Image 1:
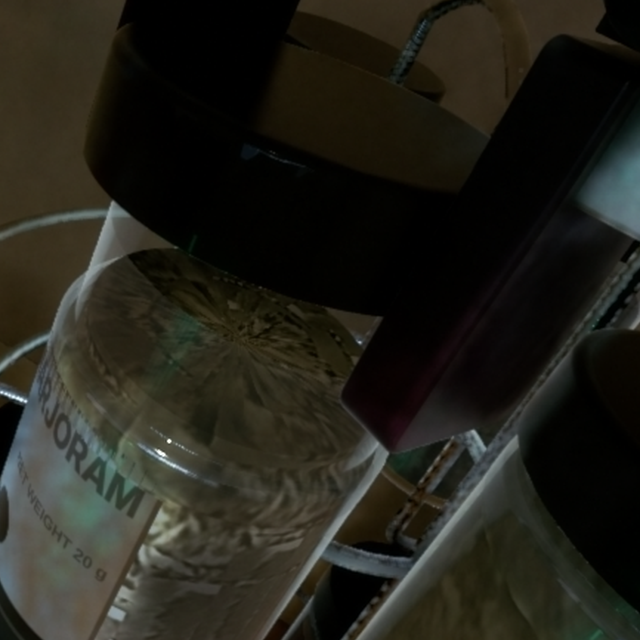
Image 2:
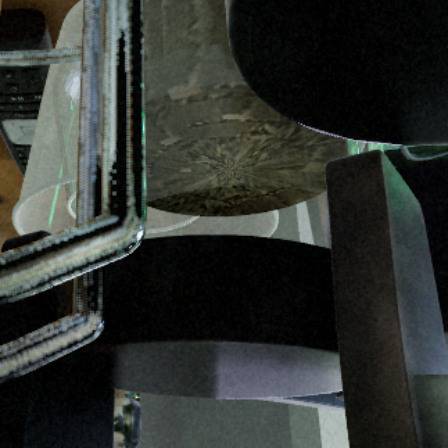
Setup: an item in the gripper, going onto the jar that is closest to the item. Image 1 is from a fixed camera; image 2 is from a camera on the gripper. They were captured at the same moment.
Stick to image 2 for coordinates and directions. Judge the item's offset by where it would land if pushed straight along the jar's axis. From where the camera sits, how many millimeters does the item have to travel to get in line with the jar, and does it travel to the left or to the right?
3 mm, to the right
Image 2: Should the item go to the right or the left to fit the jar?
It should go to the right.
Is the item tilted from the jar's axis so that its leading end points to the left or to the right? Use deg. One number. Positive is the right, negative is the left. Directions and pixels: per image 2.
3
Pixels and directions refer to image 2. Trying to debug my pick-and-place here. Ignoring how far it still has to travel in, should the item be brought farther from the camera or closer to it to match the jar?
Closer
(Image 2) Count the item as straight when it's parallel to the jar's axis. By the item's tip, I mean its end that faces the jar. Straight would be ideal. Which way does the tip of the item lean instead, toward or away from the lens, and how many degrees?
Toward the lens, 2°
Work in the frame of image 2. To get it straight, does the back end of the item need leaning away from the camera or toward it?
Toward the camera
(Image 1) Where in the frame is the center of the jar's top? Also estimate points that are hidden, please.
(239, 337)
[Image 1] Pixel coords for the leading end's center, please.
(279, 199)
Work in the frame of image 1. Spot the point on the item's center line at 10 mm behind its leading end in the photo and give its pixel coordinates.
(313, 115)
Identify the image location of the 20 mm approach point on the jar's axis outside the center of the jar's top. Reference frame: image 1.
(309, 197)
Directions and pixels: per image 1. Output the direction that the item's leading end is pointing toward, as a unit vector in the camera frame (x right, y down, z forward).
[-0.29, 0.84, 0.46]
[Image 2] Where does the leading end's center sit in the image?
(218, 286)
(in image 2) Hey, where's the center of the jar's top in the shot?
(229, 169)
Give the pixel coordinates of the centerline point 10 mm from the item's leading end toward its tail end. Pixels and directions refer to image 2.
(217, 357)
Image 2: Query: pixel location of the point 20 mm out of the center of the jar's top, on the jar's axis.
(237, 297)
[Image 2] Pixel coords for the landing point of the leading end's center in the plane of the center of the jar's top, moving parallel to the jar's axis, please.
(212, 175)
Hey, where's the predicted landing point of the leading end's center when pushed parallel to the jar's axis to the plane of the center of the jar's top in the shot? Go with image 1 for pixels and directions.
(221, 321)
